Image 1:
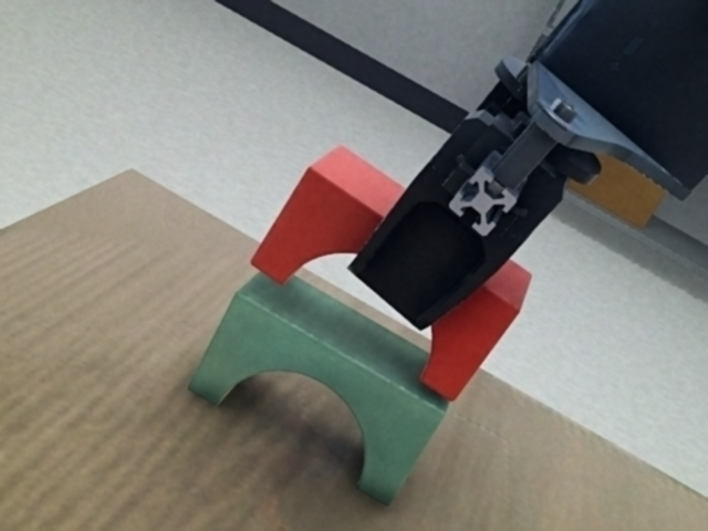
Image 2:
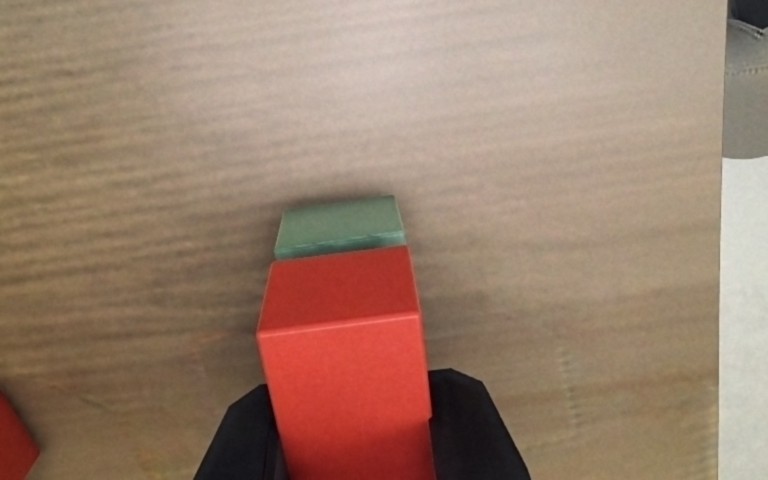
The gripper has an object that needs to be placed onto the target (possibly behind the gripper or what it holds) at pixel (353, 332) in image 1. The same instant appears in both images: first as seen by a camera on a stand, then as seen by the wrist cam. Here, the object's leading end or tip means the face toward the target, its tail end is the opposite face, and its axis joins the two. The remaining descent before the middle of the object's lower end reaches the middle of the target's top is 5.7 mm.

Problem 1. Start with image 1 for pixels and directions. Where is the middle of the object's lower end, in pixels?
(363, 314)
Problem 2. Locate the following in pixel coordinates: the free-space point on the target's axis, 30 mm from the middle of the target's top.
(408, 234)
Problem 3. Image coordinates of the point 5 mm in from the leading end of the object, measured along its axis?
(373, 299)
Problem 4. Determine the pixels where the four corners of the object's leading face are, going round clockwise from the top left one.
(247, 263), (283, 233), (470, 361), (452, 404)
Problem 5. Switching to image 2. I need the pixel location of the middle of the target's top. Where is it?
(357, 354)
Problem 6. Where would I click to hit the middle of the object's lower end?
(357, 366)
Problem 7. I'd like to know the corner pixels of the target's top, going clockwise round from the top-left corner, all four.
(271, 248), (405, 229), (433, 448), (314, 465)
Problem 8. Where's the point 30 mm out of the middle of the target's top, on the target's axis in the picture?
(361, 427)
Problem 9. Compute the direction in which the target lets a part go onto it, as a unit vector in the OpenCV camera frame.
[-0.06, -0.34, 0.94]
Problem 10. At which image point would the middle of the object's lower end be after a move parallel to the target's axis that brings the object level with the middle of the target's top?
(357, 354)
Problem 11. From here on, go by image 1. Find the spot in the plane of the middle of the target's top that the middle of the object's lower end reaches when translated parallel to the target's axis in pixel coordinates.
(353, 332)
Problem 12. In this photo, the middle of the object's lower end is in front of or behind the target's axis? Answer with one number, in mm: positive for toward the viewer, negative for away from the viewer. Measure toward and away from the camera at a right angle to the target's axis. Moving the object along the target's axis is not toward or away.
0
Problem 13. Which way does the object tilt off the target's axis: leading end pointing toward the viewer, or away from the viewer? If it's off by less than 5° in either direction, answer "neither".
neither
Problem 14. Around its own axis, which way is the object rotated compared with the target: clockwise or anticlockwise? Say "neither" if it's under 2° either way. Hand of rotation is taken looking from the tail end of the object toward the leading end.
neither
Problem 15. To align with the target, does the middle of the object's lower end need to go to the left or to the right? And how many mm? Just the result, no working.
0 mm
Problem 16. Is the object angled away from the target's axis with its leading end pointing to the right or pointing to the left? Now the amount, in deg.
5° left
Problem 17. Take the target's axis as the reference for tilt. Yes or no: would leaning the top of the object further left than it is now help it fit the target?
yes
